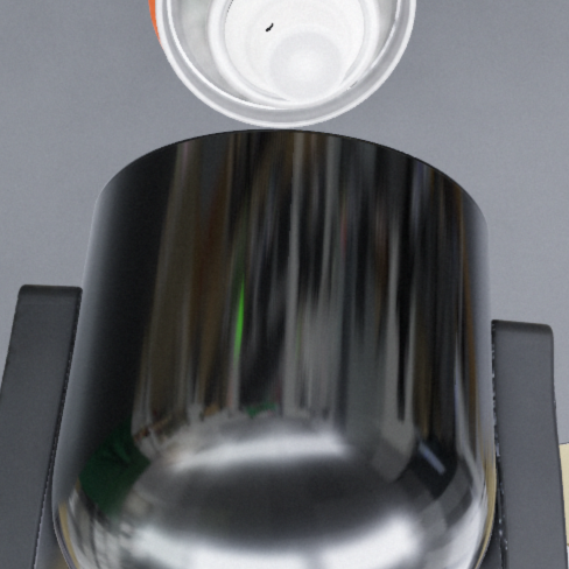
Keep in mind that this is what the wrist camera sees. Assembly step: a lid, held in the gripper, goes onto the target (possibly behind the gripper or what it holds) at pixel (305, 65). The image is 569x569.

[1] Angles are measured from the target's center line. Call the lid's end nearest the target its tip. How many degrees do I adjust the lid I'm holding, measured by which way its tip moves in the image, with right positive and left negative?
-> -16°
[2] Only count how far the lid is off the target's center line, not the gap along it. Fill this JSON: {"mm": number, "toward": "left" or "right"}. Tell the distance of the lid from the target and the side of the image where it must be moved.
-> {"mm": 9.0, "toward": "right"}
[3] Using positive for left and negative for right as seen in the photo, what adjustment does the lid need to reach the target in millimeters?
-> -9.0 mm
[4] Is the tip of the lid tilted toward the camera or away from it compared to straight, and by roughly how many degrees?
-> Toward the camera, 24°
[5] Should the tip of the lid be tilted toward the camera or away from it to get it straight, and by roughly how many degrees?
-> Away from the camera, 24°
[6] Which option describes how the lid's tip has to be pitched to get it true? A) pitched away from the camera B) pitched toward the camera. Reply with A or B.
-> A
